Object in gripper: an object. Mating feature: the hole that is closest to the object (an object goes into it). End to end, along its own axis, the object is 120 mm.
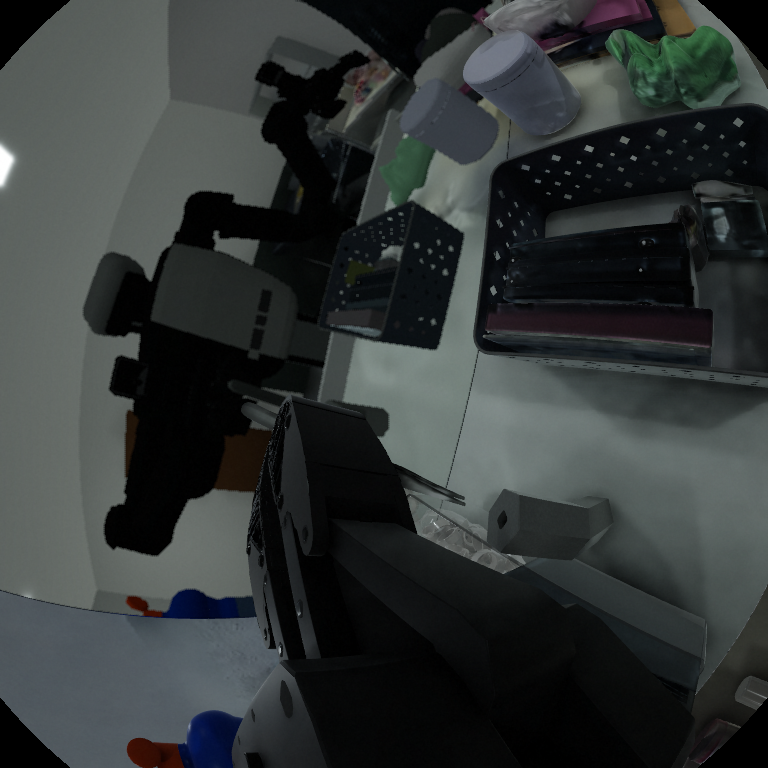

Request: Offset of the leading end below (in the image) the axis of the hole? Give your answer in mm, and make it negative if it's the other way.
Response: -5.4

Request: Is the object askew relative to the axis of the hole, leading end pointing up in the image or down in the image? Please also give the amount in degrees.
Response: Down, 7°

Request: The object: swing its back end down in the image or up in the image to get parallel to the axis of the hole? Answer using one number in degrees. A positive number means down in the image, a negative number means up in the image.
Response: +7

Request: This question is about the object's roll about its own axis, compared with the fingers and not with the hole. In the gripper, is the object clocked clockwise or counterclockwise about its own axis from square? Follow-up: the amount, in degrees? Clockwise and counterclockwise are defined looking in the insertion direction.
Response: Unclear from this view: somewhere between 17° clockwise and 20° counterclockwise. A closer look or another angle would help.

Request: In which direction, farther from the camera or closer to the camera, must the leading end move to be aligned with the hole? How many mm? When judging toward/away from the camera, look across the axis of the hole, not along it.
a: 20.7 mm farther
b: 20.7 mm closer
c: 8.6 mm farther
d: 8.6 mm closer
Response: d

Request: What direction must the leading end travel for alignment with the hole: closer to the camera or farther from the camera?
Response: Closer

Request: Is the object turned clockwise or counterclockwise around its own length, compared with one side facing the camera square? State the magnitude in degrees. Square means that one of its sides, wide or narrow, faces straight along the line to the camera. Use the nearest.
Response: Unclear from this view: probably between 66° clockwise and 29° clockwise. I'd look again from closer, or from another side.
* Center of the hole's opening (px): x=502, y=519
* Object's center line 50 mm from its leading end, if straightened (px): x=369, y=478
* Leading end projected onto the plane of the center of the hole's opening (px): x=496, y=508
